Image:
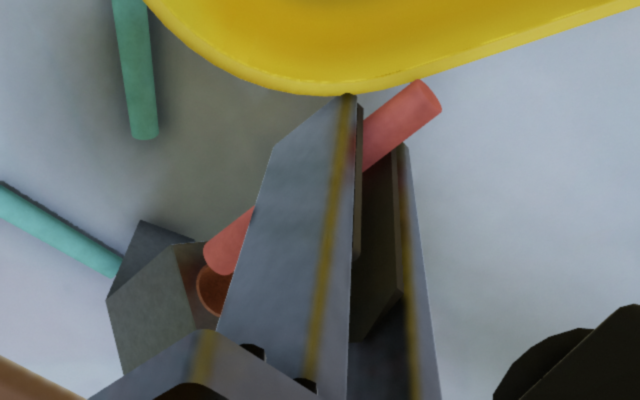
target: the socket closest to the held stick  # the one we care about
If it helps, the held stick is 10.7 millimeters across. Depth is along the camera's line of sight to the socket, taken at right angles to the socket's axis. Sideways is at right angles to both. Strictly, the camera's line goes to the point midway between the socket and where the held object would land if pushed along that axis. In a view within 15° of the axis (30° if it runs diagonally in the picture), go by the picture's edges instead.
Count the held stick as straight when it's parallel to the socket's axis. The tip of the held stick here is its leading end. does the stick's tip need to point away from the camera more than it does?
yes
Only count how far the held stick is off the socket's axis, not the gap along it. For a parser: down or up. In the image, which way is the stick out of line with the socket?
up
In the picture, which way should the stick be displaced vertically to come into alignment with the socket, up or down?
Down
